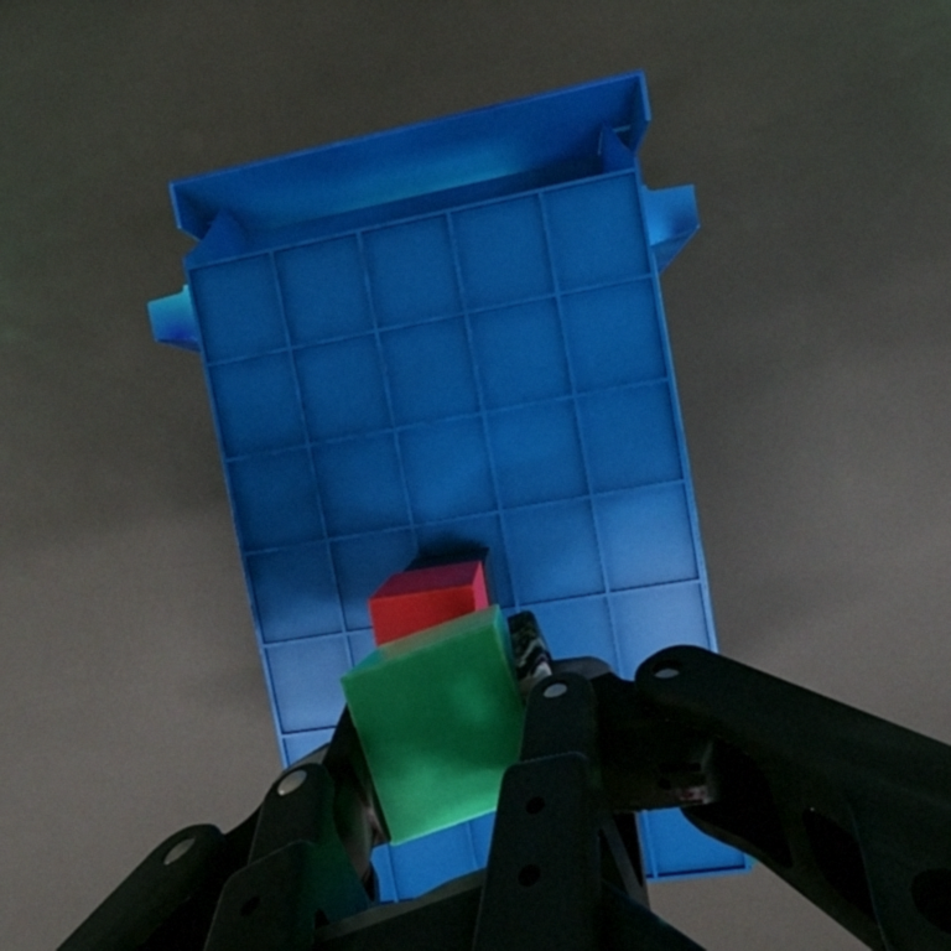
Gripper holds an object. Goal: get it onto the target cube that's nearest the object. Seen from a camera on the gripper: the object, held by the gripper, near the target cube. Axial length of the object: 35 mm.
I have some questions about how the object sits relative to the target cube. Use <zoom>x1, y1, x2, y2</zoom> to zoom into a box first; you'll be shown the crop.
<zoom>250, 450, 610, 810</zoom>
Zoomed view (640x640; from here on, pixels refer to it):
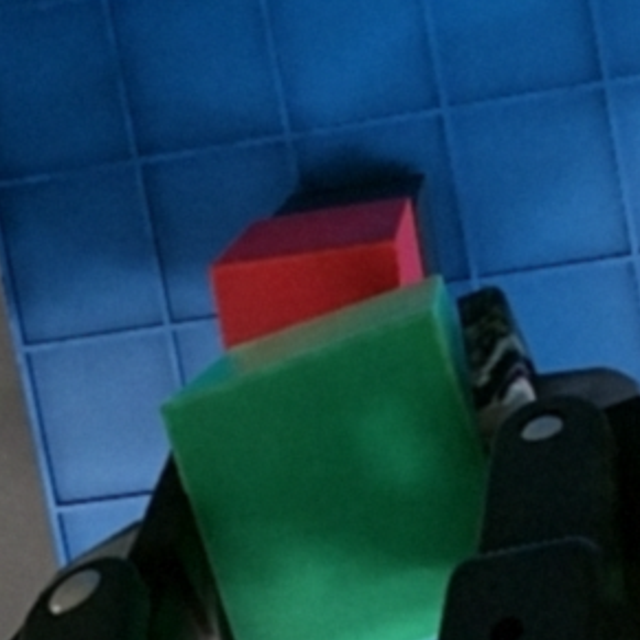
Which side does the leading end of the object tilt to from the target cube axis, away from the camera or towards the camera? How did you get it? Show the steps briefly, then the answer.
If it were straight, the object would be seen about 26° from end-on
It's seen about 16° from end-on
Its tail end leans 26 - 16 = 10° towards the camera, so its leading end points away from the camera
Final answer: away
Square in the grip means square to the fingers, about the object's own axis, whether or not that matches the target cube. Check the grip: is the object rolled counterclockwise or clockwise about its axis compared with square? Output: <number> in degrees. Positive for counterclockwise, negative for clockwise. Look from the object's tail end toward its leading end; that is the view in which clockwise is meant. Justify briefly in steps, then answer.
Across its leading end, its midline runs from [265, 459] to [479, 382]
Square in the fingers, that would run from [266, 462] to [478, 379]
So it's rolled about 2° clockwise
Final answer: -2
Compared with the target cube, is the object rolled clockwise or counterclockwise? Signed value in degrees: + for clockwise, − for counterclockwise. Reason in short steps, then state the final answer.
Across its leading end, its midline runs from [265, 459] to [479, 382]
Matched to the target cube, that would run from [260, 437] to [485, 404]
So it's rolled about 11° counterclockwise
Final answer: -11
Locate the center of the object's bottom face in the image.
[372, 421]
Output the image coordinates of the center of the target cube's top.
[317, 346]
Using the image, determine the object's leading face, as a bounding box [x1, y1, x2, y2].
[230, 272, 520, 573]
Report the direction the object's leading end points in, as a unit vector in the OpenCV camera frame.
[0.07, 0.12, 0.99]
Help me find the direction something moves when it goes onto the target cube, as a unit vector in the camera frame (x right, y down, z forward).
[0.08, -0.06, 0.99]
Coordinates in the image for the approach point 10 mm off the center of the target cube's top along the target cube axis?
[307, 369]
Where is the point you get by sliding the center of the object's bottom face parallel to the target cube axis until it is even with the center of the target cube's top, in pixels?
[388, 355]
